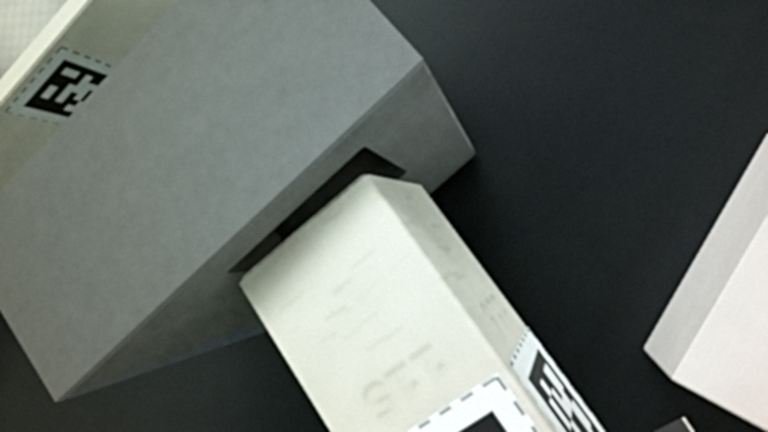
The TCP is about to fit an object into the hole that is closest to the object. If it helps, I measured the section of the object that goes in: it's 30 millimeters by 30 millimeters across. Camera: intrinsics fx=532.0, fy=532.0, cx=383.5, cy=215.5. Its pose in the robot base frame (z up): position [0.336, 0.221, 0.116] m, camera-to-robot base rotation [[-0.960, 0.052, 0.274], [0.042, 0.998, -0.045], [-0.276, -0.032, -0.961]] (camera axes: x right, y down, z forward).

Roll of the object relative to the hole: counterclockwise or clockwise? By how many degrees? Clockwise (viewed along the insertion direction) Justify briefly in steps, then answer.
Across its leading end, its midline runs from (281, 272) to (396, 177)
Matched to the hole, that would run from (277, 273) to (398, 178)
So it's rolled about 6° counterclockwise
Answer: Counterclockwise, 6°

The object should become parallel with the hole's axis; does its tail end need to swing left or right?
Right

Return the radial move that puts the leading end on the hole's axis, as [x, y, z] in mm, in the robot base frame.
[-0.2, -0.2, 1.1]

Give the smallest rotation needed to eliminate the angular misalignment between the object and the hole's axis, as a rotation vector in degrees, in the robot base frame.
[-1, -1, 4]

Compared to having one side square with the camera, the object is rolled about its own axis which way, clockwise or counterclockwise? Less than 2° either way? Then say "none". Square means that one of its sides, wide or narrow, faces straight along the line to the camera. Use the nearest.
Counterclockwise
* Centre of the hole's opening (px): (327, 216)
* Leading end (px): (336, 227)
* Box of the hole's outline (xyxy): [225, 145, 407, 273]
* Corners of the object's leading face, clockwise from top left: (235, 281), (364, 171), (419, 182), (317, 266)
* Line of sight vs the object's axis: 76°
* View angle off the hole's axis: 74°
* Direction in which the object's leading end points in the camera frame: [-0.57, -0.80, 0.21]
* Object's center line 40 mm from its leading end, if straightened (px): (475, 401)
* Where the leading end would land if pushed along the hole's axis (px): (328, 217)
